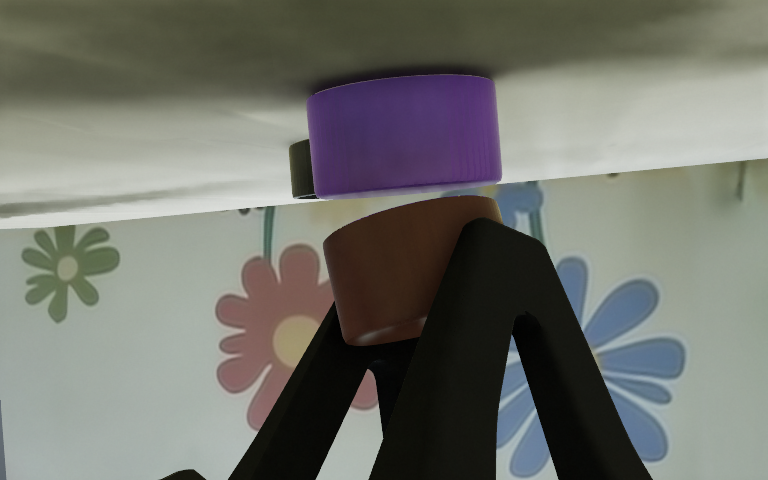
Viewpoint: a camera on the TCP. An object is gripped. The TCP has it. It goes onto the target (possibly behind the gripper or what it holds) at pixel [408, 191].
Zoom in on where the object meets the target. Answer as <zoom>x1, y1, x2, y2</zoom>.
<zoom>230, 100, 570, 440</zoom>
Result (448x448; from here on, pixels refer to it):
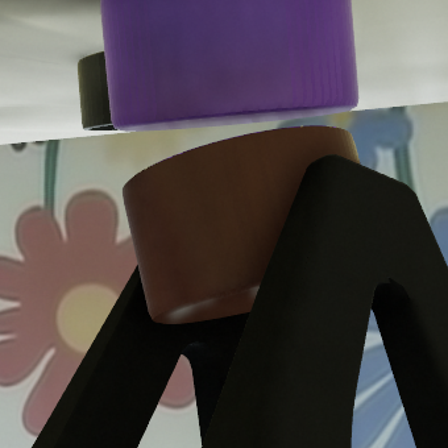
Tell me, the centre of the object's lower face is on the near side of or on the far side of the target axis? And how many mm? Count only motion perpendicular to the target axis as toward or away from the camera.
Can't tell exactly from this view: probably between 7 mm to the near side and 12 mm to the far side. I'd look again from closer, or from another side.
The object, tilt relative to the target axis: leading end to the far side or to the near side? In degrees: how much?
Far side, 13.2°
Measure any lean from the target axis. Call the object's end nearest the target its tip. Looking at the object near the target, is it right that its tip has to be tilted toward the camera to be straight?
Yes
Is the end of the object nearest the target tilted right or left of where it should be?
left
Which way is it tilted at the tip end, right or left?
left
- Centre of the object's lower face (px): x=237, y=165
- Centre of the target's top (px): x=235, y=120
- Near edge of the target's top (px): x=235, y=115
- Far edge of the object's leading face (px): x=242, y=188
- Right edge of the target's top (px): x=358, y=109
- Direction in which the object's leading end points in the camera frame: [-0.23, -0.95, 0.21]
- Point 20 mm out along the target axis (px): x=249, y=277
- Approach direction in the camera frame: [-0.09, -1.00, -0.02]
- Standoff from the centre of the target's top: 6 mm
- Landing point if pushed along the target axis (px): x=233, y=120
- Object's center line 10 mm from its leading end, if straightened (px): x=244, y=245
